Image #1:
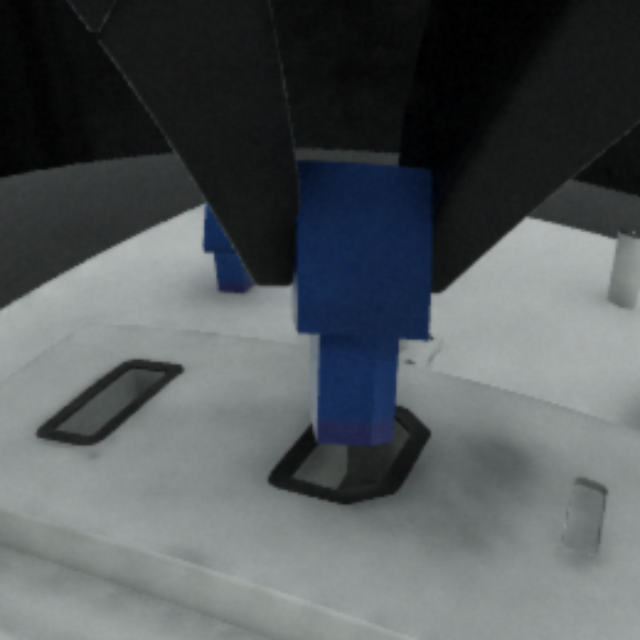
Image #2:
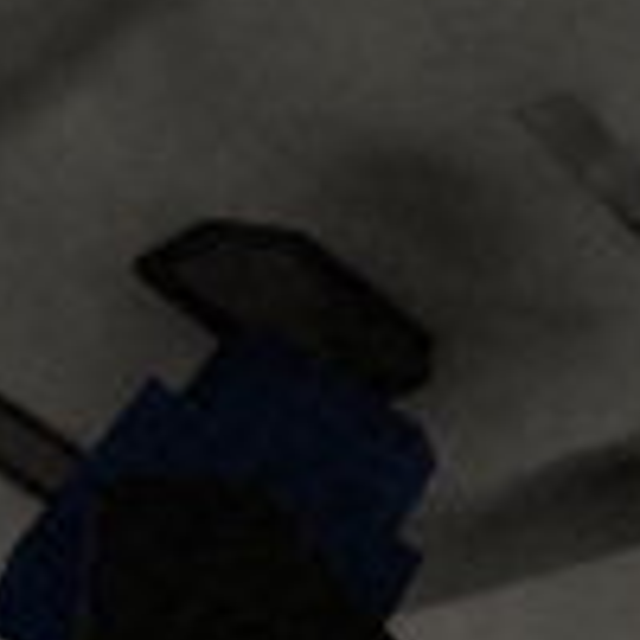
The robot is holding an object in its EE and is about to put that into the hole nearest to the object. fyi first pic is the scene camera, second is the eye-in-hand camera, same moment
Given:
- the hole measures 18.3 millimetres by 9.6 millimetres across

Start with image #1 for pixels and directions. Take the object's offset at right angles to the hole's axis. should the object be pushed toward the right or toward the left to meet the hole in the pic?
toward the right
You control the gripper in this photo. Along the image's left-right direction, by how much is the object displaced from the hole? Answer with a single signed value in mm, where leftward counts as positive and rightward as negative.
+1 mm
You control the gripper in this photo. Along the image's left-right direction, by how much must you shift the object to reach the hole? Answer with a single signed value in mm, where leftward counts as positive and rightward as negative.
-1 mm
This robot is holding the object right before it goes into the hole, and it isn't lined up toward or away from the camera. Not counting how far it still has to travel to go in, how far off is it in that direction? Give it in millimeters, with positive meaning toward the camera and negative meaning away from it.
+4 mm
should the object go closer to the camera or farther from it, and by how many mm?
farther from the camera, 4 mm
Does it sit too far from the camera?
No.
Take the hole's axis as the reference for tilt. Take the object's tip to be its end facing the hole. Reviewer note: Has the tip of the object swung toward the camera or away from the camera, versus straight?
The tip has swung 18.6° toward the camera.
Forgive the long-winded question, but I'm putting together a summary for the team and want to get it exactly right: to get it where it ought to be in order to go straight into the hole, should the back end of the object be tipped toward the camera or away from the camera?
Toward
